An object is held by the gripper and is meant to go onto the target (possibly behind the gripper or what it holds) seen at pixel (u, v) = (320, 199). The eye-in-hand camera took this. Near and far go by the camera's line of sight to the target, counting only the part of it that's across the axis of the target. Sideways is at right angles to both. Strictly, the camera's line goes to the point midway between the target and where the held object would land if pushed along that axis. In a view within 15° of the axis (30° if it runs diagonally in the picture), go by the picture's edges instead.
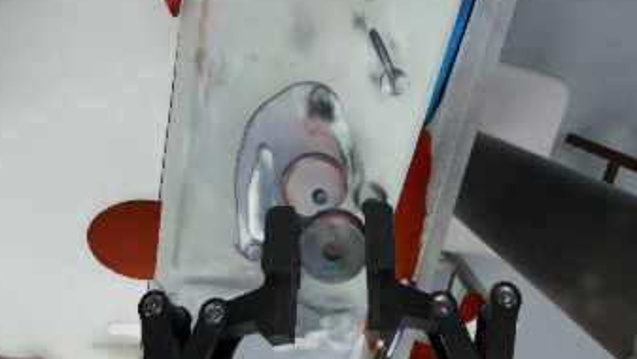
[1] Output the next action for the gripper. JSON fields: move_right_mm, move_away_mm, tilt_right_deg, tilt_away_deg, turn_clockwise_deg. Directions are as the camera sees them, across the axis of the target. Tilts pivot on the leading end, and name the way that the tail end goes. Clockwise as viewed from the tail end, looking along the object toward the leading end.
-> {"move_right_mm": 1.0, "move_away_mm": -2.1, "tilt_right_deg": 12, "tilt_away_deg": 9, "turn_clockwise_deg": 0}
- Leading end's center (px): (334, 240)
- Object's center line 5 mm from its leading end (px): (333, 246)
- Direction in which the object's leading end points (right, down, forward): [0.03, -0.22, 0.97]
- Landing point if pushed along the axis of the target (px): (319, 204)
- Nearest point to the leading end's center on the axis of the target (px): (335, 233)
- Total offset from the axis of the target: 2 mm
